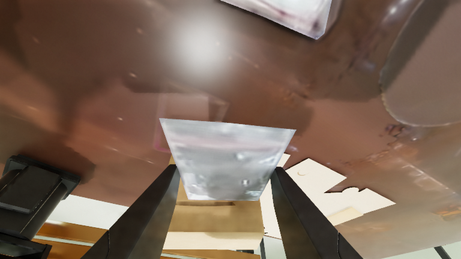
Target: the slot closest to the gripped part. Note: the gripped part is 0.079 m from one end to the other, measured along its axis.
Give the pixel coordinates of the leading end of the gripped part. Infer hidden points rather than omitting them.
(223, 199)
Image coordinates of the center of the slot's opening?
(203, 203)
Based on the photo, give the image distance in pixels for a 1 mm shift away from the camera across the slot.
1.3
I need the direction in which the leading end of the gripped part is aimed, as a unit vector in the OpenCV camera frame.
[-0.04, 0.66, 0.75]
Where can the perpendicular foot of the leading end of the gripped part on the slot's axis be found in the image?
(201, 193)
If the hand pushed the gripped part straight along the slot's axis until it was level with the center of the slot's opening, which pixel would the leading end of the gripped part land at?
(223, 210)
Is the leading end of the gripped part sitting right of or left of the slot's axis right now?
right
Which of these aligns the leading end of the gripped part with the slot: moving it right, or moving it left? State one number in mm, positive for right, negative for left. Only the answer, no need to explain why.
-14.7
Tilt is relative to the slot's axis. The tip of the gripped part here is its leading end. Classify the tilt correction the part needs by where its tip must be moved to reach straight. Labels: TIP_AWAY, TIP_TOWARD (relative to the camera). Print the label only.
TIP_TOWARD
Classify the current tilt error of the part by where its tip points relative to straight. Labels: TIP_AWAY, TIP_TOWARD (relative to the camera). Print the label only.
TIP_AWAY
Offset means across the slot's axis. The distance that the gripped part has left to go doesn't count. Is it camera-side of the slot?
Yes.
